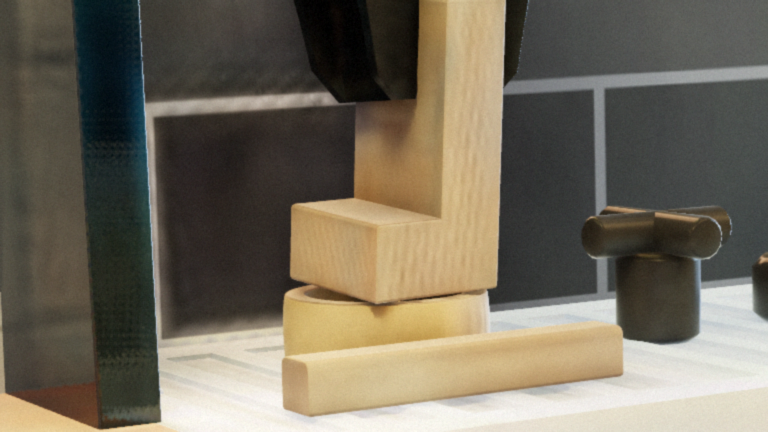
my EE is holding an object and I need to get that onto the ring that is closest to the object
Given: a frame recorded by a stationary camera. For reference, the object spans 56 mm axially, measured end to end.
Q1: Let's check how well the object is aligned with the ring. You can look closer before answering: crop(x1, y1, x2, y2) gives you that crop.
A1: crop(220, 10, 590, 380)
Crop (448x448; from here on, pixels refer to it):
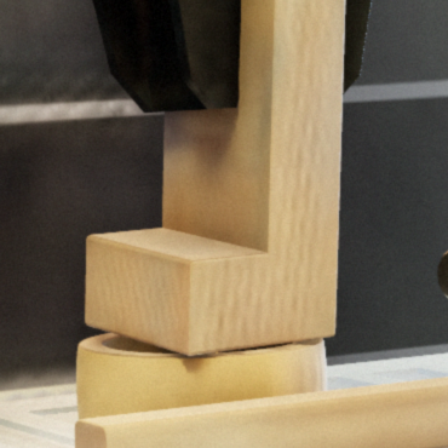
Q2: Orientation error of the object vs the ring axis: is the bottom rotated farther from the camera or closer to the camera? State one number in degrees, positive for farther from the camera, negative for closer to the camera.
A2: 4
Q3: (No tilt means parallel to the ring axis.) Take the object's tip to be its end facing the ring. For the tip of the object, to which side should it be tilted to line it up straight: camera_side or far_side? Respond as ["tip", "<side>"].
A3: ["tip", "camera_side"]
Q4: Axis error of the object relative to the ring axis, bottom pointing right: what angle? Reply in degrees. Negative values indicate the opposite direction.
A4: -3
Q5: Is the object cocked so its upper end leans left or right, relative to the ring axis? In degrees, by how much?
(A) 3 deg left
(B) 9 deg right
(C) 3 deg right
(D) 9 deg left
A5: C
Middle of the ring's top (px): x=200, y=342
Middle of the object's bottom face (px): x=209, y=331
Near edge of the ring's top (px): x=200, y=359
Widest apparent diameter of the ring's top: 248 px
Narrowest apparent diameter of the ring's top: 32 px
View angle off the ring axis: 83 deg
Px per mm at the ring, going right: 6.2
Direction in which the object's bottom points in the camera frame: [-0.02, 0.99, 0.17]
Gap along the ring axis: 2.2 mm
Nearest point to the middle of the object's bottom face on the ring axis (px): x=200, y=329
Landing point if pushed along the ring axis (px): x=209, y=344
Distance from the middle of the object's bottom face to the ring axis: 3.5 mm
